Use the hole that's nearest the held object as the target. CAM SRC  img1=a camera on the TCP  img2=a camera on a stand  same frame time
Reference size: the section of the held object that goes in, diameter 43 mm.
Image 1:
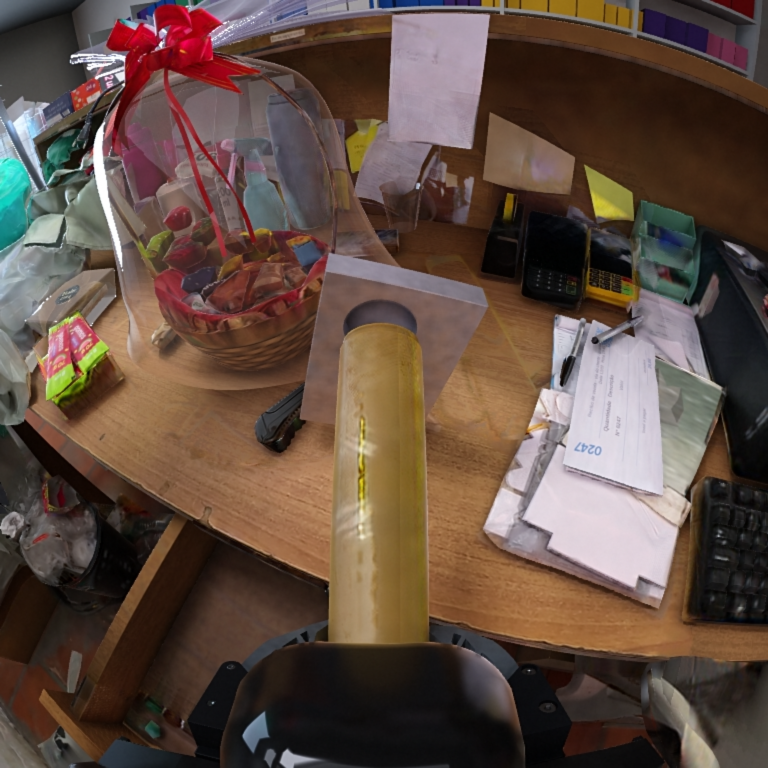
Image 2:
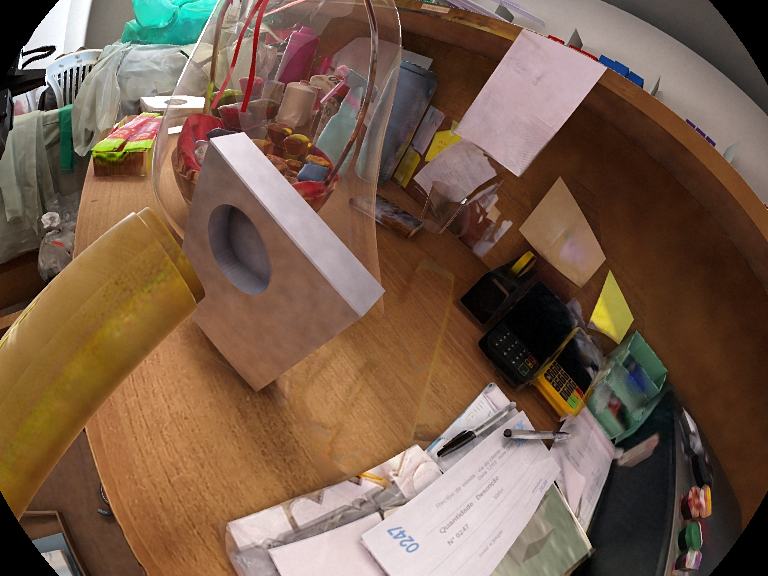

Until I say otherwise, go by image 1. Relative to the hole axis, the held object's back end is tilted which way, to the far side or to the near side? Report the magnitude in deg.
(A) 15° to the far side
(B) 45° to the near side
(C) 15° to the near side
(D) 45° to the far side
A
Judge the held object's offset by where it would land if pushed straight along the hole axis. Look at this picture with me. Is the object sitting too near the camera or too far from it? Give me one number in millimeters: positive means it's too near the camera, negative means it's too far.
+19.0 mm
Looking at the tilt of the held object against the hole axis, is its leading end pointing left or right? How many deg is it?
right, 1°
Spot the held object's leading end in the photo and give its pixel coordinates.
(381, 344)
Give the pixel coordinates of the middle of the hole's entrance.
(380, 329)
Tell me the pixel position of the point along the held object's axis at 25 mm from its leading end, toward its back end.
(380, 387)
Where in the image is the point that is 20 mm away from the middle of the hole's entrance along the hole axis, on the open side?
(380, 351)
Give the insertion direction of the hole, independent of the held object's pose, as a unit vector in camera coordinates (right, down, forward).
[-0.01, -0.75, 0.66]
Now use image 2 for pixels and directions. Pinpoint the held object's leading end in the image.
(173, 254)
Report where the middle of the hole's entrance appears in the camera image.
(236, 251)
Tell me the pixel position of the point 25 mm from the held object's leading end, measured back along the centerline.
(122, 297)
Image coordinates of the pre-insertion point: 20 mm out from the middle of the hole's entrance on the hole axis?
(203, 270)
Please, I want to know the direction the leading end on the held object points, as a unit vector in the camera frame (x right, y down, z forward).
[0.54, -0.62, 0.57]
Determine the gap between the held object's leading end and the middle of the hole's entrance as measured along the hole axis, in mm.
35.1 mm
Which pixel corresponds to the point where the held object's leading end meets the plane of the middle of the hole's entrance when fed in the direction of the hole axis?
(241, 220)
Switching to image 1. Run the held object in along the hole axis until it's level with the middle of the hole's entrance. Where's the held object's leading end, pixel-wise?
(380, 305)
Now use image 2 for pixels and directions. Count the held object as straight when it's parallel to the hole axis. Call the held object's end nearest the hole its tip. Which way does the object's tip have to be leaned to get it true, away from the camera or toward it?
Away
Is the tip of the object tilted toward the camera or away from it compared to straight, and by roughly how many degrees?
Toward the camera, 12°
